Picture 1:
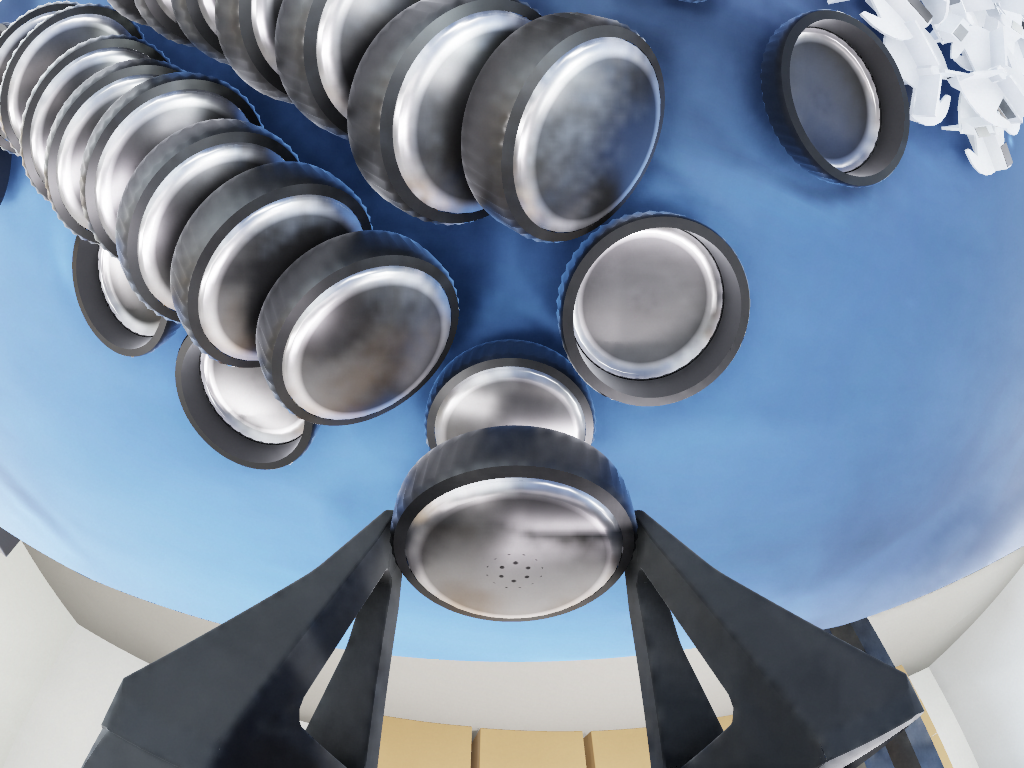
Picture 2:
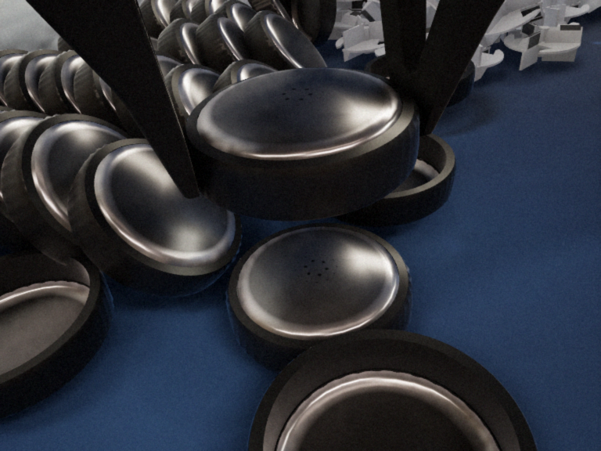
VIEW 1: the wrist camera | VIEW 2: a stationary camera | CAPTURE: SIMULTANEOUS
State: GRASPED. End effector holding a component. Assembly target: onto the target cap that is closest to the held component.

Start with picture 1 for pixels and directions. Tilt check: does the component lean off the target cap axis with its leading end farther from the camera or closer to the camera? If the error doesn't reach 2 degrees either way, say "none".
none
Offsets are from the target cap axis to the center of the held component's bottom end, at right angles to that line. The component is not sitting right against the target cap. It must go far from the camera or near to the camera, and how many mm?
Far from the camera, by 1.9 mm.
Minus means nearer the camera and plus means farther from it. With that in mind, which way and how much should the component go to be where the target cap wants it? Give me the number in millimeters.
+1.9 mm
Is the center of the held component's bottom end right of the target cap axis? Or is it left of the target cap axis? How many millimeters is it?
0.3 mm right
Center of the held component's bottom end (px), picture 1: (513, 520)
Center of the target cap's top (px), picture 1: (510, 441)
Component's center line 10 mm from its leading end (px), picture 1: (514, 550)
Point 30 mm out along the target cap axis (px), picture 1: (511, 505)
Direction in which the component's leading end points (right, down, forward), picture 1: [-0.01, -0.46, 0.89]
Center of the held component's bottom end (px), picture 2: (303, 154)
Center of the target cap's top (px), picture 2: (315, 267)
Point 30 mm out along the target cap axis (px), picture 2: (307, 183)
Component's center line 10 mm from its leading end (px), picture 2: (299, 118)
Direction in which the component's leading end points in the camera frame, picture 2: [0.09, 0.78, 0.61]
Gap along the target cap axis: 37.5 mm
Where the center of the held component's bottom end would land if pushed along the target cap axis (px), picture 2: (314, 263)
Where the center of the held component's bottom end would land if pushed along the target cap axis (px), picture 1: (511, 436)
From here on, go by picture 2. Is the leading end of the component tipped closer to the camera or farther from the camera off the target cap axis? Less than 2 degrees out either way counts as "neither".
neither
